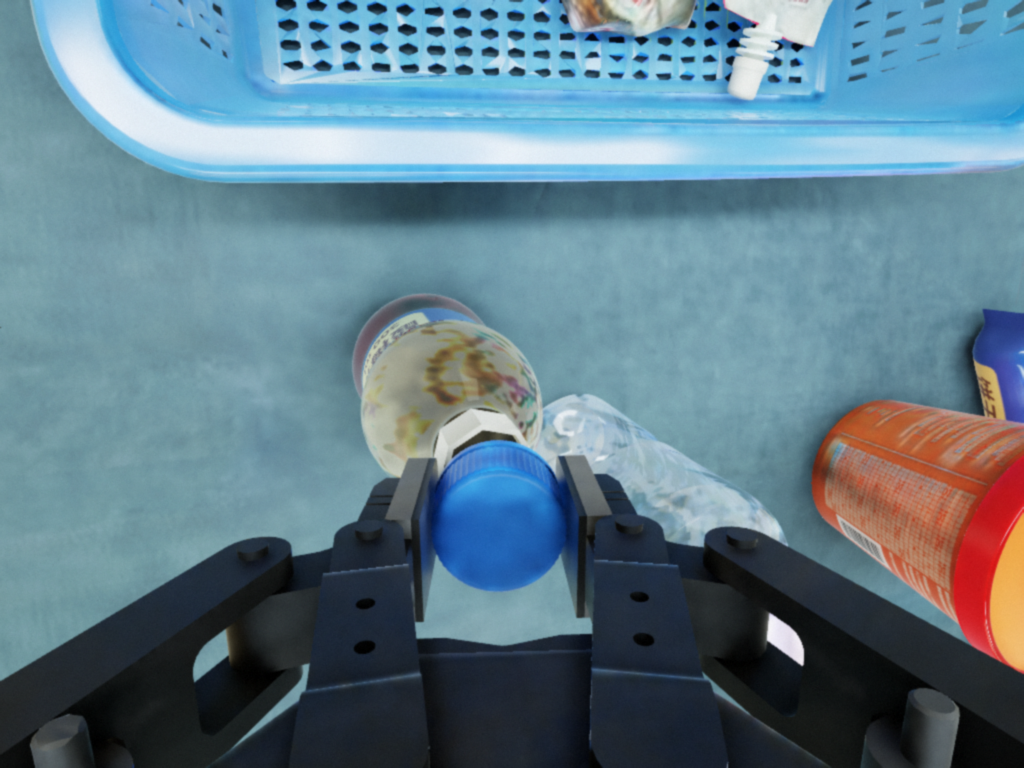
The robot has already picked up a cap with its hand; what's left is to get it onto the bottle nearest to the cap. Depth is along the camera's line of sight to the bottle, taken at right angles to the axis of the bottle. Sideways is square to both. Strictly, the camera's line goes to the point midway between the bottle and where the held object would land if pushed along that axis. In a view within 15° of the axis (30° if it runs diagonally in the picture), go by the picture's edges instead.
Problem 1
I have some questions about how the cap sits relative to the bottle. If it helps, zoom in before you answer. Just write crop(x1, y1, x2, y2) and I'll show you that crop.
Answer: crop(390, 390, 610, 610)
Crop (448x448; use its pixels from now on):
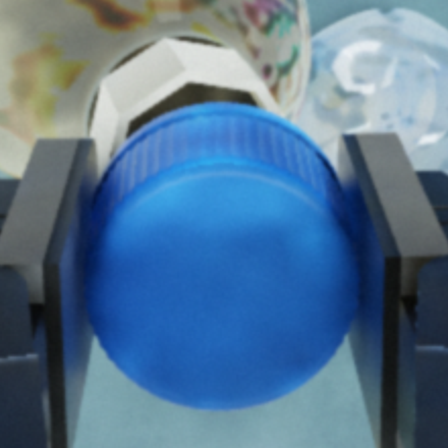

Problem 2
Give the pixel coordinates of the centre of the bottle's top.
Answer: (203, 166)

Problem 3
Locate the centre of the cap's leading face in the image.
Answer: (218, 223)

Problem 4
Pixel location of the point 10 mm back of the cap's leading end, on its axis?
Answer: (221, 259)

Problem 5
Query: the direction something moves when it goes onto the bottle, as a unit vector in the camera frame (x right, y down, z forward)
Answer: [-0.25, -0.23, 0.94]

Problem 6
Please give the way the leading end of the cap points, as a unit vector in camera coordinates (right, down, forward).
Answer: [-0.05, -0.23, 0.97]

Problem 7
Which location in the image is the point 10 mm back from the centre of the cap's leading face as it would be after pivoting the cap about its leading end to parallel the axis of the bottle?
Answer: (238, 258)

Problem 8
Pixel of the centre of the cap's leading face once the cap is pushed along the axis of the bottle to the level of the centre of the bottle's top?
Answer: (208, 205)

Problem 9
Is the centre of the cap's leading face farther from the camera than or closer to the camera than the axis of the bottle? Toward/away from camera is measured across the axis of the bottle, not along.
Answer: farther

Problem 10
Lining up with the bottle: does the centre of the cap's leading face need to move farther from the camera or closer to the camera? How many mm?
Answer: 4.8 mm closer

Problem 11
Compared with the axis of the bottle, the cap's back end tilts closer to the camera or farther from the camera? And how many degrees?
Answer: 5° closer

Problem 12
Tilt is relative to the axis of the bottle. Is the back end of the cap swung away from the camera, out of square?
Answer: No

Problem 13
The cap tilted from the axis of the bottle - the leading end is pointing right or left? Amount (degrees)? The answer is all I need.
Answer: 10° right

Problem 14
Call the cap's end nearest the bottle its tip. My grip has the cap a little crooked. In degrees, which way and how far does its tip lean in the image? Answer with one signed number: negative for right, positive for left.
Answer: -10°
